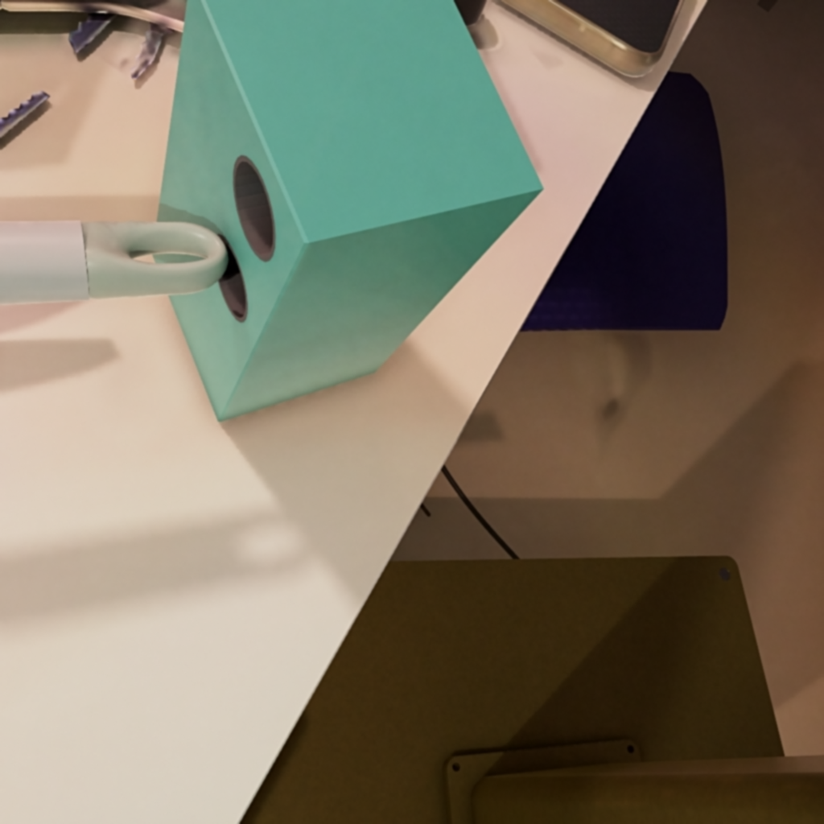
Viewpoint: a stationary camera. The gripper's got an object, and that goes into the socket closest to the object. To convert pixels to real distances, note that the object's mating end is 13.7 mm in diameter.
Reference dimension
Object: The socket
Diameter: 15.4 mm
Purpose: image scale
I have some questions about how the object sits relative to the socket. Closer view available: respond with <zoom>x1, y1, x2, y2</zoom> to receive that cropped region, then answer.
<zoom>0, 110, 300, 410</zoom>
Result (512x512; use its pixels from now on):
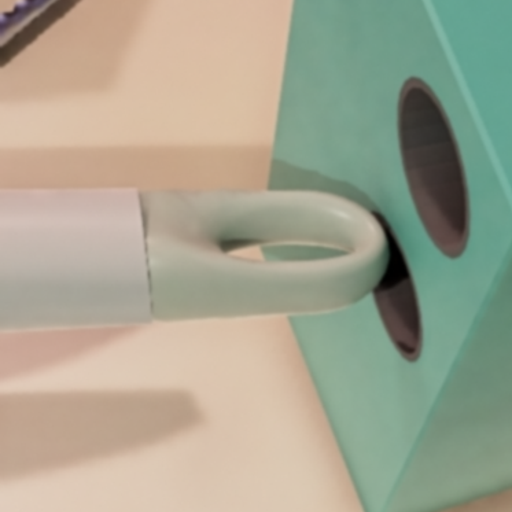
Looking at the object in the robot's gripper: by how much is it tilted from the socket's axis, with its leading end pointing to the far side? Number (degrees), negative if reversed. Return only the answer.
-5
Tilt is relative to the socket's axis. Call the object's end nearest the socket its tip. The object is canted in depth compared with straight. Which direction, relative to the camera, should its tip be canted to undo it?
Away from the camera
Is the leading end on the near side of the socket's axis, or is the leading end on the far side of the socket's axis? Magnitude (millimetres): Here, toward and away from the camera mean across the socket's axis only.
near side, 5.0 mm
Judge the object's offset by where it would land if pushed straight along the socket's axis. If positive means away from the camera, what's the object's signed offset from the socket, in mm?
-5.0 mm
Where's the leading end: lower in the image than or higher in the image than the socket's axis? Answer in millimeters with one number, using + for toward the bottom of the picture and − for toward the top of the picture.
-4.1
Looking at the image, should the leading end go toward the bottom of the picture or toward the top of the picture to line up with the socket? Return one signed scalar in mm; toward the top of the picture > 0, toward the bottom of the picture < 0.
-4.1
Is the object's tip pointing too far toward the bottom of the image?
Yes
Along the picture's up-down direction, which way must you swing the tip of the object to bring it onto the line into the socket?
Upward
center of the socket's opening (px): (392, 287)
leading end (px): (388, 249)
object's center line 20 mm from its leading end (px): (193, 255)
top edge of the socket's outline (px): (373, 219)
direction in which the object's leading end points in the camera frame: [0.92, -0.10, 0.39]
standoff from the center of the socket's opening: 0.8 mm
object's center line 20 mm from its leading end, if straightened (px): (203, 291)
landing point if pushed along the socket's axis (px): (394, 248)
